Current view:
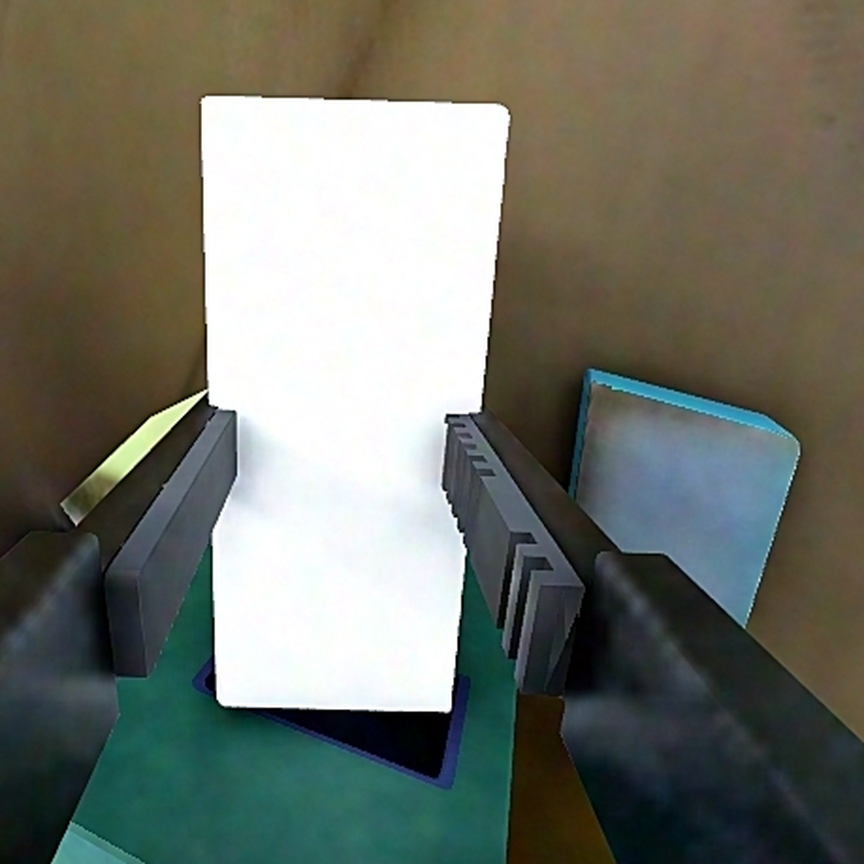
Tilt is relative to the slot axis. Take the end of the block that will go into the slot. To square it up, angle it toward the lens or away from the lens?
Away from the lens
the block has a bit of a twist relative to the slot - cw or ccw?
ccw
